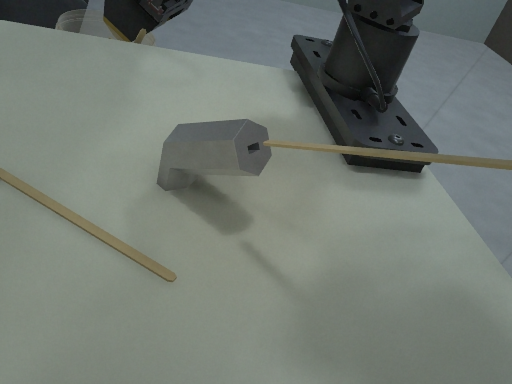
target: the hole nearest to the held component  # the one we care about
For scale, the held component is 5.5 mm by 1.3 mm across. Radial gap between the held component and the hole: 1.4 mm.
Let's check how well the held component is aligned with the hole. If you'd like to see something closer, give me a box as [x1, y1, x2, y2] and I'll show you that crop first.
[200, 80, 350, 230]
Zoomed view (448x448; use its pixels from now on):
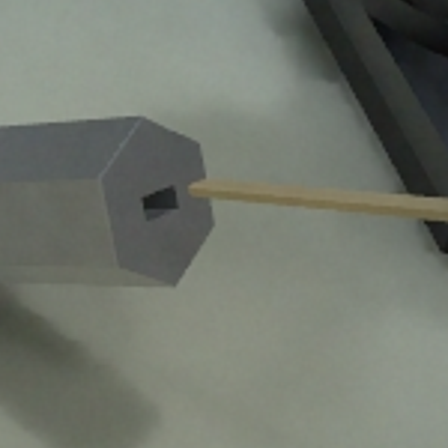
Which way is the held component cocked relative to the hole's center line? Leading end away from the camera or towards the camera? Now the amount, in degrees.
Away, 5.0°
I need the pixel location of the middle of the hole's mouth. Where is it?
(160, 203)
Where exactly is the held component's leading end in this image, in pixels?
(195, 186)
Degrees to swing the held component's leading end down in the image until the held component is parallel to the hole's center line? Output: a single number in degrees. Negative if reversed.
4.9
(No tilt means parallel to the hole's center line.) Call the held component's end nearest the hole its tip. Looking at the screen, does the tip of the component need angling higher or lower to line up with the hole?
Lower
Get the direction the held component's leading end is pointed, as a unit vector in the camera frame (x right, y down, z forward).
[-0.68, -0.14, 0.72]
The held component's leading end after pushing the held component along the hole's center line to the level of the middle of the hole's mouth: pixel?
(118, 189)
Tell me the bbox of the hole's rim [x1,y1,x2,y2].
[141, 184, 178, 222]
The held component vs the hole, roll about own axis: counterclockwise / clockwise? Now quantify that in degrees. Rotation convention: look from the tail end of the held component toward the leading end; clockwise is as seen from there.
Unclear from this view: somewhere between 14.0° clockwise and 18.0° counterclockwise. I'd look again from closer, or from another side.
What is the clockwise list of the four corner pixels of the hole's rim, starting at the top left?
(141, 197), (174, 184), (178, 208), (146, 222)
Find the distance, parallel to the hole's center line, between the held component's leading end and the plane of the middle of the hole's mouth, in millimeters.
16 mm
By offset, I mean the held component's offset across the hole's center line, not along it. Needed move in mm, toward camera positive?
-10 mm
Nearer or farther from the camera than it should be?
nearer
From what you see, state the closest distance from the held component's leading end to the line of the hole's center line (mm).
10 mm
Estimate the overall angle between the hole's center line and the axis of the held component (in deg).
7.0°
